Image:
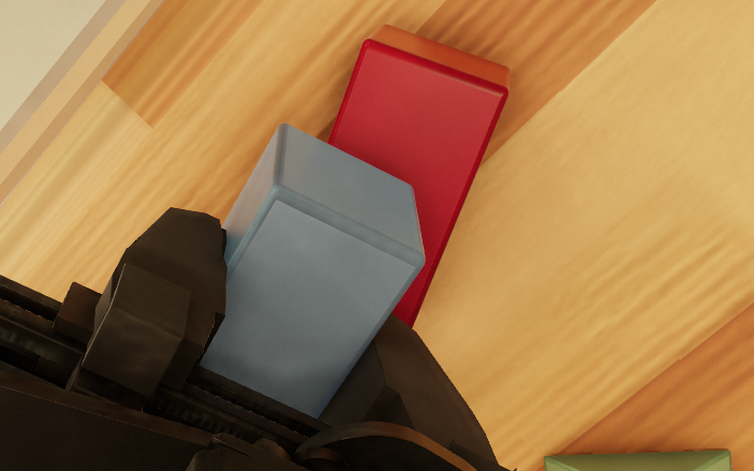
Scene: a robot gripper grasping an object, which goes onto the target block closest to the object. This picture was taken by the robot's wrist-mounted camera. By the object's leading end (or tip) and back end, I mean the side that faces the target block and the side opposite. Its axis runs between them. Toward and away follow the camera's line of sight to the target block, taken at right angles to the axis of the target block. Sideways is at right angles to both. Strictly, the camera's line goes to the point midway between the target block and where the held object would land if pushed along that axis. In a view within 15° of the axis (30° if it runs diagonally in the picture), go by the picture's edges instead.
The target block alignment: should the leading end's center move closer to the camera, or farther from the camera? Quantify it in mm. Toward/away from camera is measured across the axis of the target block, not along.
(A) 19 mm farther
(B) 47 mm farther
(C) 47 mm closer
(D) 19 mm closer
D
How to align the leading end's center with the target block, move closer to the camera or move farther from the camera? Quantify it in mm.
Closer, 19 mm
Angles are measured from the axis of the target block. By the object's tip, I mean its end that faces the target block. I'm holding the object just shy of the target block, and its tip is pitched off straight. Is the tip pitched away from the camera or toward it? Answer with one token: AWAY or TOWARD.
TOWARD
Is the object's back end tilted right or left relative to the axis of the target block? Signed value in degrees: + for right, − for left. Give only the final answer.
14
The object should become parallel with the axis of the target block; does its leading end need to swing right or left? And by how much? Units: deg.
Right, 14°
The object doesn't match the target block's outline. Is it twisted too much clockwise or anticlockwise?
clockwise
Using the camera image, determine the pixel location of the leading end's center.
x=273, y=275
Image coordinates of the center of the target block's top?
x=381, y=207
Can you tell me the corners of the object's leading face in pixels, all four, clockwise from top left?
x=282, y=117, x=415, y=184, x=266, y=410, x=147, y=356
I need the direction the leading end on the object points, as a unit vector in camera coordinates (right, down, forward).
[0.09, -0.45, 0.89]
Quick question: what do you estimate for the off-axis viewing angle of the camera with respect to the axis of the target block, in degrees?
17°
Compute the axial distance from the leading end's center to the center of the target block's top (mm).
13 mm
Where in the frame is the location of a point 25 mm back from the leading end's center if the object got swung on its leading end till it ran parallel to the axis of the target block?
x=241, y=323
